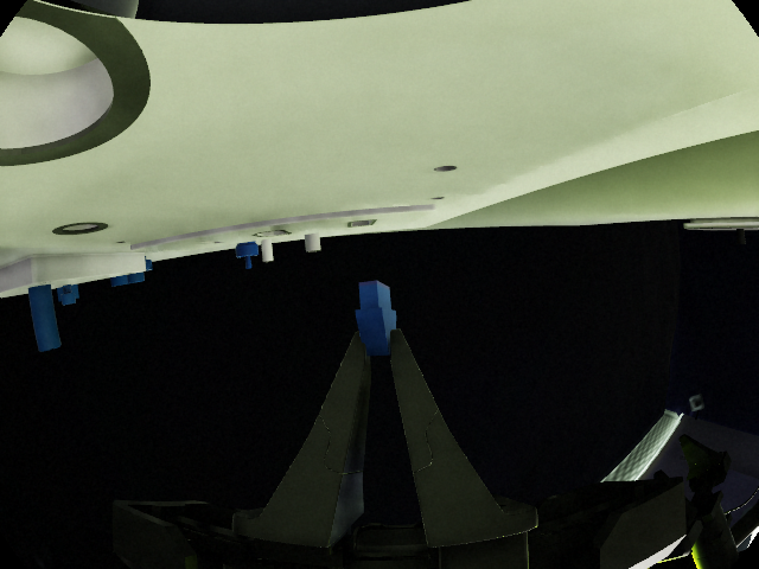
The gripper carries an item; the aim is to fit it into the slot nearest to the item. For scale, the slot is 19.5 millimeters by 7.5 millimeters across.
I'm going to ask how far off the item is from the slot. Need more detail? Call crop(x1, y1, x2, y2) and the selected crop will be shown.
crop(240, 190, 450, 400)
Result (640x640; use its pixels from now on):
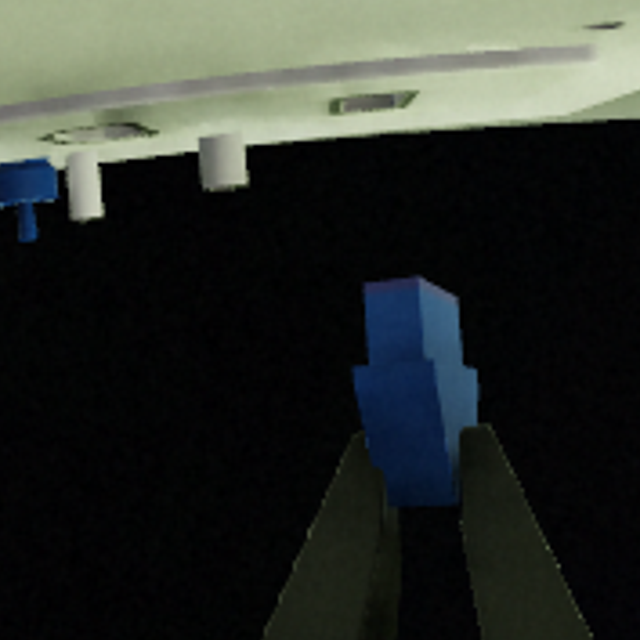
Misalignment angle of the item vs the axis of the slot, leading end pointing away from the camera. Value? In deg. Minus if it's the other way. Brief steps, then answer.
If it were straight, the item would be seen about 96° from end-on
It's seen about 81° from end-on
Its rear end leans 96 - 81 = 15° nearer to the camera, so its leading end points further from the camera
So: +15
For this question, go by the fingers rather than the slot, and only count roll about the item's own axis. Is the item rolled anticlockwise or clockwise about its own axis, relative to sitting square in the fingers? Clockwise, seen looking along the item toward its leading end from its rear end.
Anticlockwise
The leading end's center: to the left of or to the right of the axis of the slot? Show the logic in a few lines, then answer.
Leading end at (413, 290), slot at (371, 104)
Gap along the axis ≈ 24.2 mm
Pushed straight in, it lands at (393, 92)
Its miss has a component of 22.5 px to the right
Scale that way ≈ 7.86 px/mm
Offset = 22.5 / 7.86 = 2.9 mm
So: Right
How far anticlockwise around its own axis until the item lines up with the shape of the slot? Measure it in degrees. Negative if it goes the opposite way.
-21
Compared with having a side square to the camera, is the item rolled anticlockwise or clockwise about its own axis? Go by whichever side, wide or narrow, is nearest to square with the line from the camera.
Anticlockwise
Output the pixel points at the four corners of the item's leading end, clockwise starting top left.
(362, 283), (418, 276), (457, 297), (408, 302)
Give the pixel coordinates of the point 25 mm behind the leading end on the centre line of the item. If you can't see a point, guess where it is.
(429, 496)
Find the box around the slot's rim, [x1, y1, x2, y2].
[342, 93, 405, 113]
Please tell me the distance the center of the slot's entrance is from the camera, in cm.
12.8 cm
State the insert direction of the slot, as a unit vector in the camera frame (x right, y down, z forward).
[-0.10, -0.99, -0.10]
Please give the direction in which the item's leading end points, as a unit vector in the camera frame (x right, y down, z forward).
[-0.08, -0.98, 0.16]
